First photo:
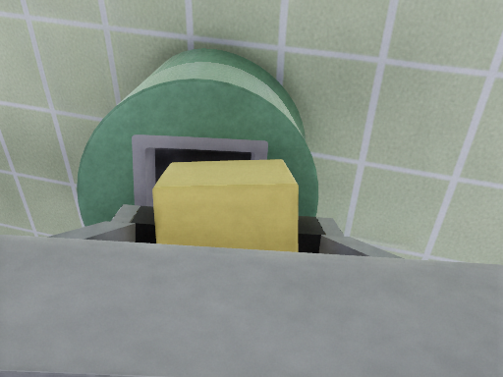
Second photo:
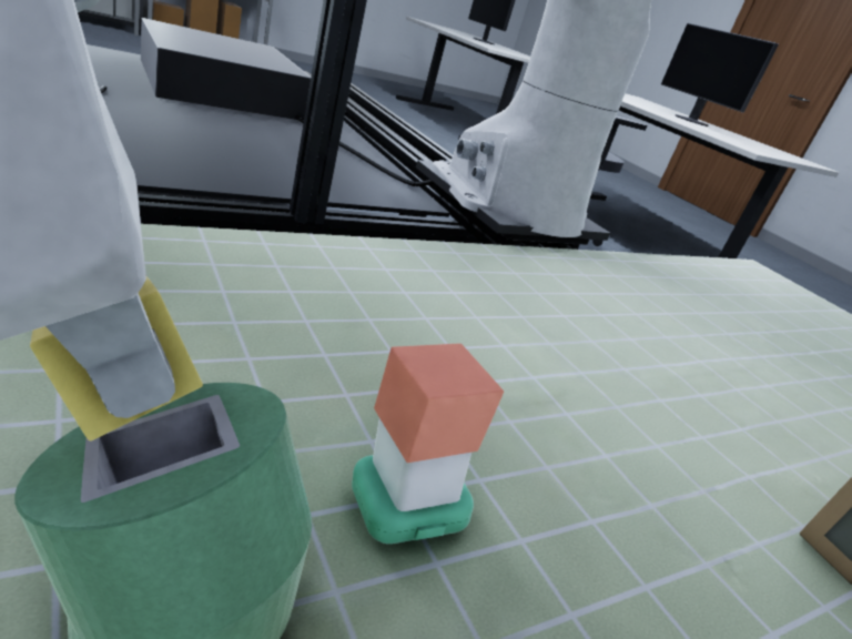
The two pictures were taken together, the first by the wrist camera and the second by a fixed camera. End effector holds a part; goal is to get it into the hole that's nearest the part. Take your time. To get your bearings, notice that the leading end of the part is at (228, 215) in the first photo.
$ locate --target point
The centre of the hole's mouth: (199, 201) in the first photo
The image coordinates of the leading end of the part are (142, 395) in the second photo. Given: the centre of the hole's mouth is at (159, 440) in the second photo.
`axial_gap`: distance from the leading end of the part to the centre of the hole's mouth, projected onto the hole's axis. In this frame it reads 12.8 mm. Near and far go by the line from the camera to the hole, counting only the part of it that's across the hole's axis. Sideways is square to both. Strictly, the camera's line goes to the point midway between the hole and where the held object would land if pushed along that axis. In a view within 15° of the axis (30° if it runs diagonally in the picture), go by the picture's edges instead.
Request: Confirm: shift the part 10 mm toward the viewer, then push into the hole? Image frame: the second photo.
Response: No. Tilt the part's rear end 8.8° to the right, pivoting on its leading end. Turn it 4.2° clockwise, as seen from its rear end. Then make that move, and guide it straight in.
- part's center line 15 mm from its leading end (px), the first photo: (229, 231)
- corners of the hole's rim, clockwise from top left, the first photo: (144, 147), (255, 152), (248, 250), (147, 246)
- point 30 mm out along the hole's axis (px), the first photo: (192, 244)
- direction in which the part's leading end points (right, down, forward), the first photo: [-0.06, -0.22, 0.97]
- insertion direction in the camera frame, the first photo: [-0.04, -0.37, 0.93]
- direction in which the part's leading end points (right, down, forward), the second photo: [0.27, 0.88, 0.40]
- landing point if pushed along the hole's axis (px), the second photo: (154, 428)
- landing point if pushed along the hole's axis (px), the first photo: (228, 199)

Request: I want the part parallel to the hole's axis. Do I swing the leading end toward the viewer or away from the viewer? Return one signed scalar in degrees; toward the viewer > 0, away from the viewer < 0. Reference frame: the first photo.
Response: 8.9

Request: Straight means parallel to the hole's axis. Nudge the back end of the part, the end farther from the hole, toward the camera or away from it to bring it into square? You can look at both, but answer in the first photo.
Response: Away from it
